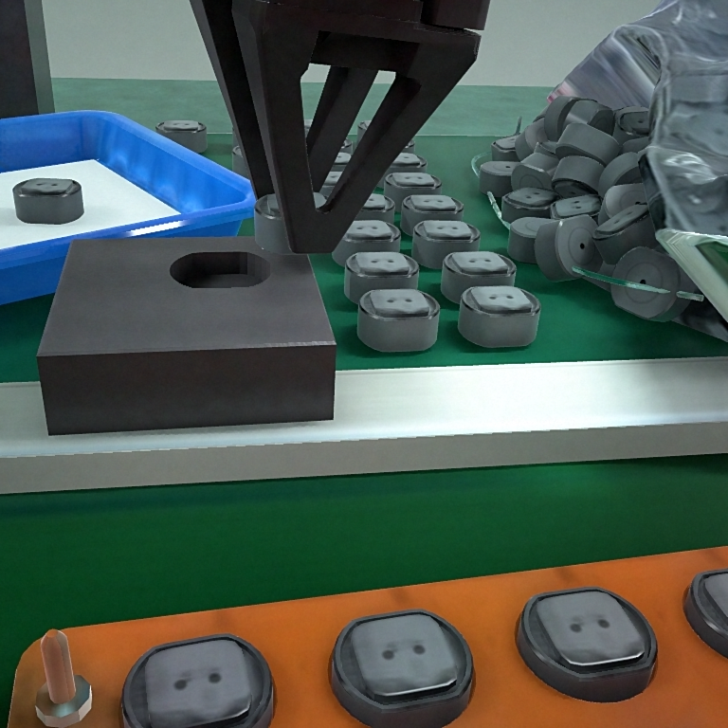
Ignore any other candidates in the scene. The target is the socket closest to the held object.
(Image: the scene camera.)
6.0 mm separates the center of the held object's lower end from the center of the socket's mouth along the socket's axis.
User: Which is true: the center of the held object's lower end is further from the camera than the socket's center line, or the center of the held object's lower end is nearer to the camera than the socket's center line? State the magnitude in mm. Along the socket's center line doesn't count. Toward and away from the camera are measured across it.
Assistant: further, 9 mm
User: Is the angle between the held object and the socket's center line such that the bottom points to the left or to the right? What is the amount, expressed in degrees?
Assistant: right, 1°
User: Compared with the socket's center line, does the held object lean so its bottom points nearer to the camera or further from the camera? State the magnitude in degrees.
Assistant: further, 1°
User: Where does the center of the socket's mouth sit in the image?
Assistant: (221, 269)
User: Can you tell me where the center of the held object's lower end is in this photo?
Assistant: (297, 241)
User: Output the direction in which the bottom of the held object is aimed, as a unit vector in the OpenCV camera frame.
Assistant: [-0.03, 0.86, 0.51]
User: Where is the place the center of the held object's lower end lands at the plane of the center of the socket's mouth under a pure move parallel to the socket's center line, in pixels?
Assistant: (297, 258)
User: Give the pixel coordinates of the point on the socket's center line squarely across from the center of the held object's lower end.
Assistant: (220, 251)
